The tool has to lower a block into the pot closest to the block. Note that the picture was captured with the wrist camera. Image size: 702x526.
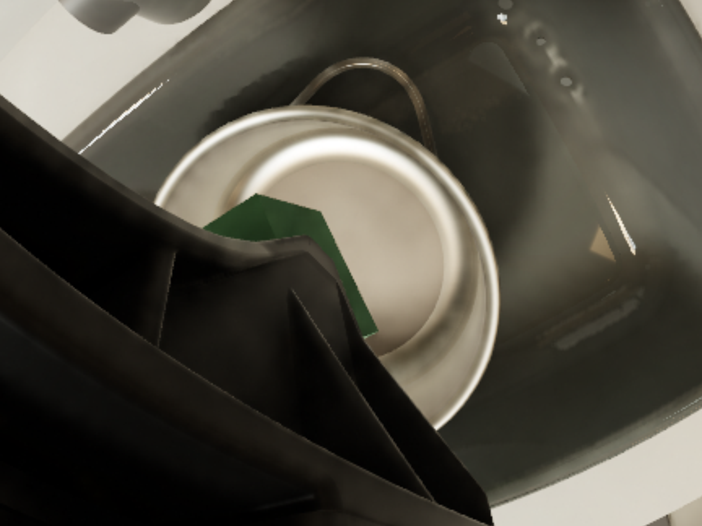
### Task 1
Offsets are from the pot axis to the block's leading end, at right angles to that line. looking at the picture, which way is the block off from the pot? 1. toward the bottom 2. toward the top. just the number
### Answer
2
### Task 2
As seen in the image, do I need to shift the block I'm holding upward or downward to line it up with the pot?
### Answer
downward
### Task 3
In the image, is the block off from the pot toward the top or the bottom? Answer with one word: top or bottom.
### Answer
top
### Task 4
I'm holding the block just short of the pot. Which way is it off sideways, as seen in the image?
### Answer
Right.
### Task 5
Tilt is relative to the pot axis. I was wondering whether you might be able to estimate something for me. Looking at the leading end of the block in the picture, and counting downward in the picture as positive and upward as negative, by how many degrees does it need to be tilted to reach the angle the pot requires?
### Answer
-13°
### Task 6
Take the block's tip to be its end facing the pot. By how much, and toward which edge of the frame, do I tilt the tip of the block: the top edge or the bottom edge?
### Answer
13° toward the top edge
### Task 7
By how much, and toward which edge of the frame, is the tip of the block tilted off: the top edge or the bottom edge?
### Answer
13° toward the bottom edge
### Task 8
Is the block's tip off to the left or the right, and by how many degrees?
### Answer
The right, 8°
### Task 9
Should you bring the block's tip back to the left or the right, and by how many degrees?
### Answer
The left, 8°
